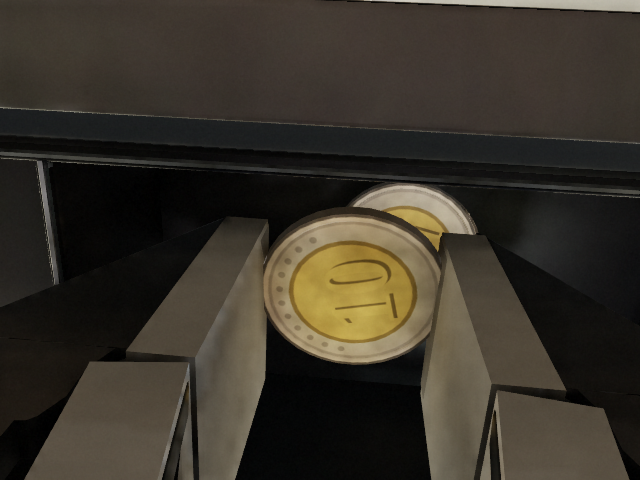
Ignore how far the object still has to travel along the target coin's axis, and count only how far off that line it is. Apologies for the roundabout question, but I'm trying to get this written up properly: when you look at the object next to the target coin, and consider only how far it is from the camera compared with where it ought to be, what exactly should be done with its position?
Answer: Move it farther from the camera
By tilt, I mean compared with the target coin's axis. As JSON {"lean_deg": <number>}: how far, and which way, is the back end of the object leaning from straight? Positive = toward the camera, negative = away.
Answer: {"lean_deg": -11}
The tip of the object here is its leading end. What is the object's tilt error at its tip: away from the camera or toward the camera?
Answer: The tip is off by 11° toward the camera.
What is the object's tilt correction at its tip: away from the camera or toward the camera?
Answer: The tip needs 11° away from the camera.
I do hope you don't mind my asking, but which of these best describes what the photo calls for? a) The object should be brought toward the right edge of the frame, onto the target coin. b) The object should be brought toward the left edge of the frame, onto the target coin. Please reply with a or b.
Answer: a
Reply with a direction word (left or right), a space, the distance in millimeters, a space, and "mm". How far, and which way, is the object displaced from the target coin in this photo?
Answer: left 8.2 mm
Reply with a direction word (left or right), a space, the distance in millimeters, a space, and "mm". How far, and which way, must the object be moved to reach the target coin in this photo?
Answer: right 8.2 mm
